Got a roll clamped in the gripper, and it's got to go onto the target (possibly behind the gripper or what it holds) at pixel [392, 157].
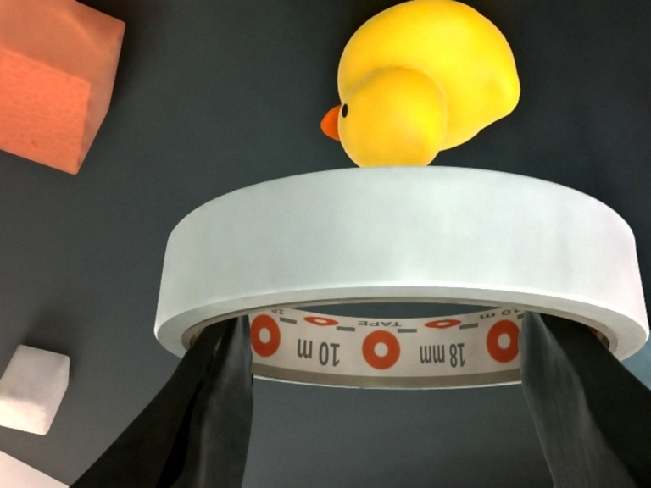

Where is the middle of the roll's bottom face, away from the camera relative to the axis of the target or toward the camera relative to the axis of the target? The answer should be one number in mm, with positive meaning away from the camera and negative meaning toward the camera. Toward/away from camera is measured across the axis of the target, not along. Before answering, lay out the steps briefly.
Leading end at [391, 268], target at [392, 157]
Gap along the axis ≈ 39.0 mm
Pushed straight on, it lands at [393, 149]
Its miss has a component of 7.8 px toward the camera
Scale that way ≈ 3.18 px/mm
Offset = 7.8 / 3.18 = 2.5 mm
Answer: -2.5
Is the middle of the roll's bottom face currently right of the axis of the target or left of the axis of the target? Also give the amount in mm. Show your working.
Leading end at [391, 268], target at [392, 157]
Gap along the axis ≈ 39.0 mm
Pushed straight on, it lands at [393, 149]
Its miss has a component of 1.2 px right
Scale that way ≈ 4.04 px/mm
Offset = 1.2 / 4.04 = 0.3 mm
Answer: Right, 0.3 mm
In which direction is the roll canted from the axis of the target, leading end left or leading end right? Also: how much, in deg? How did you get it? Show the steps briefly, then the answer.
Leading end at [391, 268]
10 mm back along its center line: [391, 316]
If it were straight, that would be at [390, 307]
The difference has a component of 1.0 px right
At about 5.14 px/mm, that's 1.0 / 5.14 = 0.2 mm
Its tail end leans asin(0.2 / 10) = 1° that way, so its leading end points left
Answer: Left, 1°
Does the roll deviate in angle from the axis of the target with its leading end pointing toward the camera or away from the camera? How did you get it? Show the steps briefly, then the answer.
Leading end at [391, 268]
10 mm back along its center line: [391, 316]
If it were straight, that would be at [390, 307]
The difference has a component of 11.2 px away from the camera
At about 3.09 px/mm, that's 11.2 / 3.09 = 3.6 mm
Its tail end leans asin(3.6 / 10) = 21° that way, so its leading end points toward the camera
Answer: Toward
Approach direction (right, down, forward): [0.09, -0.73, 0.68]
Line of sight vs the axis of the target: 39°
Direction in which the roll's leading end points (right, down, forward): [0.04, -0.93, 0.37]
